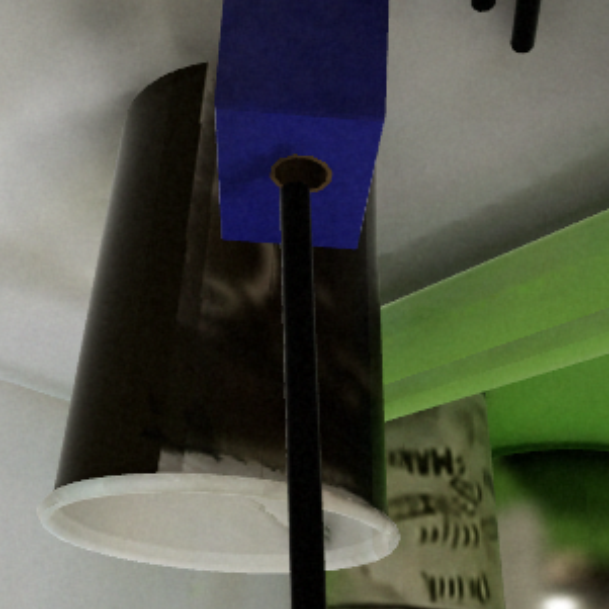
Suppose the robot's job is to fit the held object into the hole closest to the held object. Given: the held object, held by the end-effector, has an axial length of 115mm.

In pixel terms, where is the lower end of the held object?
[294, 191]

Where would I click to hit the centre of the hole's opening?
[301, 174]

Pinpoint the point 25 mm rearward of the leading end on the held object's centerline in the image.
[300, 353]

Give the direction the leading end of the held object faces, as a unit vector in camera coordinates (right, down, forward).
[-0.03, -0.94, 0.33]

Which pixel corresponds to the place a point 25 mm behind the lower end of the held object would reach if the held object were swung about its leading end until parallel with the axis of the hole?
[284, 360]

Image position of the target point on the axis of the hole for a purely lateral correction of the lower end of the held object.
[298, 216]

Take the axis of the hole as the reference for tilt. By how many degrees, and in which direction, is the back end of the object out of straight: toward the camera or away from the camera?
4.8°, toward the camera

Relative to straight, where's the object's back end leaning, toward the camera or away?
It's leaning toward the camera.

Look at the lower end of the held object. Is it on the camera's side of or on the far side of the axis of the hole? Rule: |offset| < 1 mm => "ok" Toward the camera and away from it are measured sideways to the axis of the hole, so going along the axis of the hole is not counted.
camera's side

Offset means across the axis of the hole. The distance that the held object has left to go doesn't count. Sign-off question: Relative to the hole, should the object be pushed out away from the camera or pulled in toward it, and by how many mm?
Out away from the camera, 5.9 mm

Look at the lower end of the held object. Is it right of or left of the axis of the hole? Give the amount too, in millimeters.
0.7 mm left

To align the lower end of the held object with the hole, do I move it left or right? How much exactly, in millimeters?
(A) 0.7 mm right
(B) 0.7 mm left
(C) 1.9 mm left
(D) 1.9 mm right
A

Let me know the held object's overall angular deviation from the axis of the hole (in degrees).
6.5
